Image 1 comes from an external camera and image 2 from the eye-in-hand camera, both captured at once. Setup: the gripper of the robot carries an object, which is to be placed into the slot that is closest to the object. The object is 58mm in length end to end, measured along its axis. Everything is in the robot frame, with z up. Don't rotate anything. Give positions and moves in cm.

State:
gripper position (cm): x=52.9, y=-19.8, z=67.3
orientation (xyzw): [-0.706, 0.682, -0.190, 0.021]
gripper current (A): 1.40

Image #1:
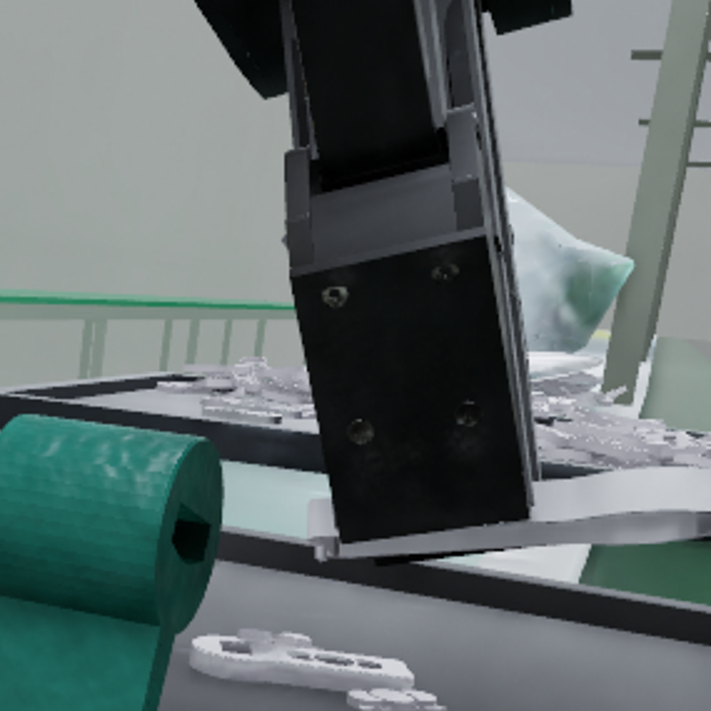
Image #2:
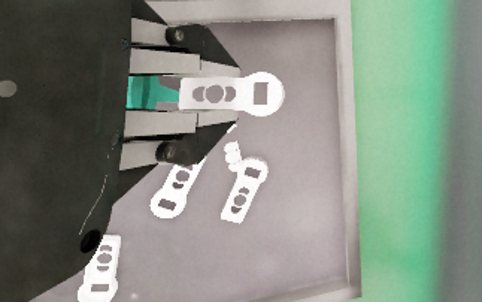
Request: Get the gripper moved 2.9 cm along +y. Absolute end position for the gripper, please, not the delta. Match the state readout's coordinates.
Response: x=52.9, y=-16.9, z=67.3
